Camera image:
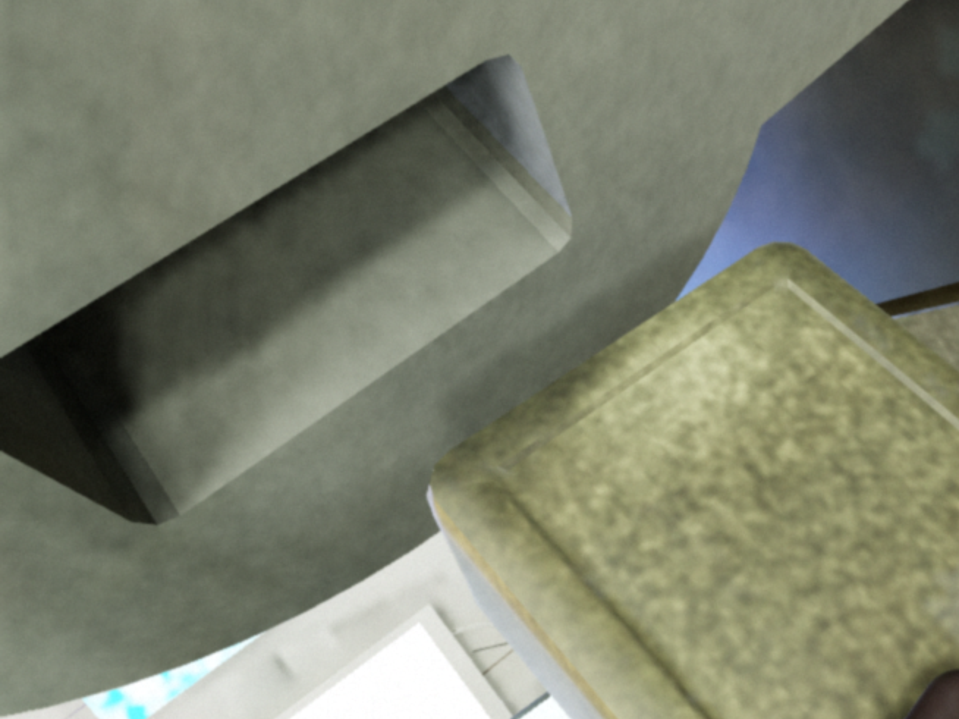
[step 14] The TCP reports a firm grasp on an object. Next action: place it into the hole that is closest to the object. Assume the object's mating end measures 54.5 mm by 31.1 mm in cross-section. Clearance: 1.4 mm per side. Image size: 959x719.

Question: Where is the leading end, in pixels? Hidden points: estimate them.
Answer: (622, 402)

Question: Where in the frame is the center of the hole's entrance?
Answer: (323, 303)

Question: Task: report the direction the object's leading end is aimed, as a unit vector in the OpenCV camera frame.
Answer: [-0.65, -0.62, 0.43]

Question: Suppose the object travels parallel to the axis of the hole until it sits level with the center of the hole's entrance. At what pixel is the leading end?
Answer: (542, 312)

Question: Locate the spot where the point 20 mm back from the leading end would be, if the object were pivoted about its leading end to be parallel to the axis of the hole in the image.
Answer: (727, 519)

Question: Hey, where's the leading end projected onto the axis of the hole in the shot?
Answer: (413, 420)

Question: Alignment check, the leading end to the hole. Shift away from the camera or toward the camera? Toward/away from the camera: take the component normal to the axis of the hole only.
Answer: toward

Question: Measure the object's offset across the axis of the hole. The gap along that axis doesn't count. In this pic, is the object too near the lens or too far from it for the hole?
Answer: Too far

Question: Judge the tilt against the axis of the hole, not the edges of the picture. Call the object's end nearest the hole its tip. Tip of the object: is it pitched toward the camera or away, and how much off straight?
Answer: Away, 4°

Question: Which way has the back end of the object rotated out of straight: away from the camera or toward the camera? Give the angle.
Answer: Toward the camera, 4°

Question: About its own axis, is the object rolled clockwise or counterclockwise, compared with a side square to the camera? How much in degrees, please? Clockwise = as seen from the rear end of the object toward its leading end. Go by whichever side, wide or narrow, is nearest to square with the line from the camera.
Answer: 19 degrees clockwise

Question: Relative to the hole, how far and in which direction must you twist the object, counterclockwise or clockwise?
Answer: Twist it 8° counterclockwise.

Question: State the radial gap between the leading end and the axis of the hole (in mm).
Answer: 33.3
